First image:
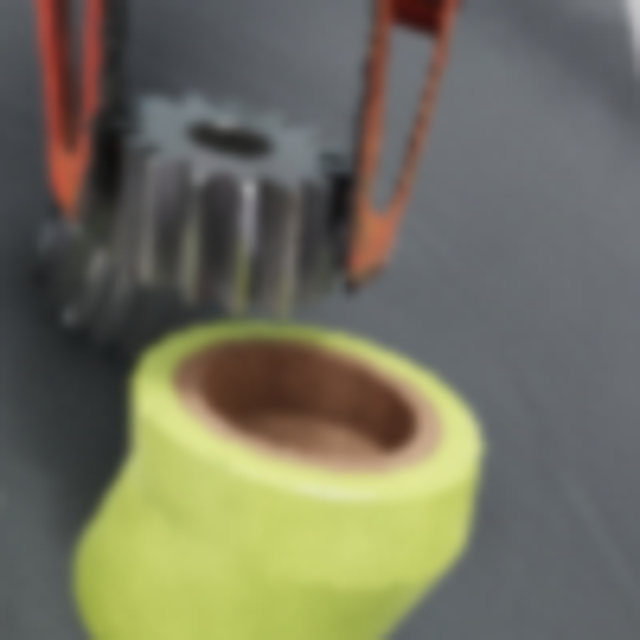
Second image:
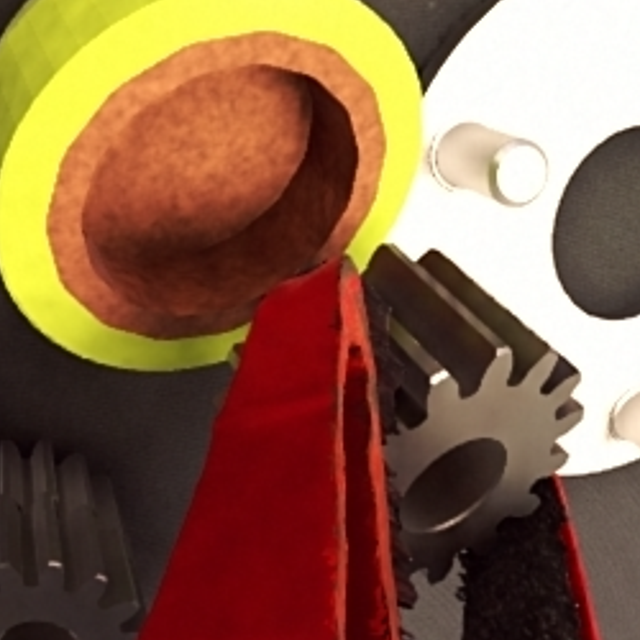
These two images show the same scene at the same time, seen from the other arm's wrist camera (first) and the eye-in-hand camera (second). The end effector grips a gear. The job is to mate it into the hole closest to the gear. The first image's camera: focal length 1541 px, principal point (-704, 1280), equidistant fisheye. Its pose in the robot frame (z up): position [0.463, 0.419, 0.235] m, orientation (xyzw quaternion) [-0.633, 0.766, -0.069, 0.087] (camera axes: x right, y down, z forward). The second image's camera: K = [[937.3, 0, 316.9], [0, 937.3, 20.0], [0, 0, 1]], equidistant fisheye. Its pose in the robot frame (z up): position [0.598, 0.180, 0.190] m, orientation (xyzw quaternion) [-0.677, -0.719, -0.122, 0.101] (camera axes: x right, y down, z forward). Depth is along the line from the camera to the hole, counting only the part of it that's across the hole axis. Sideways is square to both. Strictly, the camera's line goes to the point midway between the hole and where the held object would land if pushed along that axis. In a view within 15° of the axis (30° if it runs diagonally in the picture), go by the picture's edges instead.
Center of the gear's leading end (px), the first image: (221, 261)
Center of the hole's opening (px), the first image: (308, 400)
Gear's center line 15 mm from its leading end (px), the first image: (227, 190)
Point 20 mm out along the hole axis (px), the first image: (313, 305)
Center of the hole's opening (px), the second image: (227, 199)
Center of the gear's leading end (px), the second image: (351, 369)
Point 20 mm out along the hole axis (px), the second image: (289, 284)
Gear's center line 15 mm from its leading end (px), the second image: (409, 436)
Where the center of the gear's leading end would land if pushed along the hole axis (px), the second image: (276, 268)
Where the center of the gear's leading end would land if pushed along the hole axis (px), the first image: (220, 373)
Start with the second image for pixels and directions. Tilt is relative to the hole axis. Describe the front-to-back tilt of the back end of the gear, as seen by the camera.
Leaning toward the camera
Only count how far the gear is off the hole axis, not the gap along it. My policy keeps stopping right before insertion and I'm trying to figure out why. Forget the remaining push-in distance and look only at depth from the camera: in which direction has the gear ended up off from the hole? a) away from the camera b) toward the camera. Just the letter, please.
a
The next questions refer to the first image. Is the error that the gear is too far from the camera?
Yes
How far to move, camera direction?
5.1 mm toward the camera.
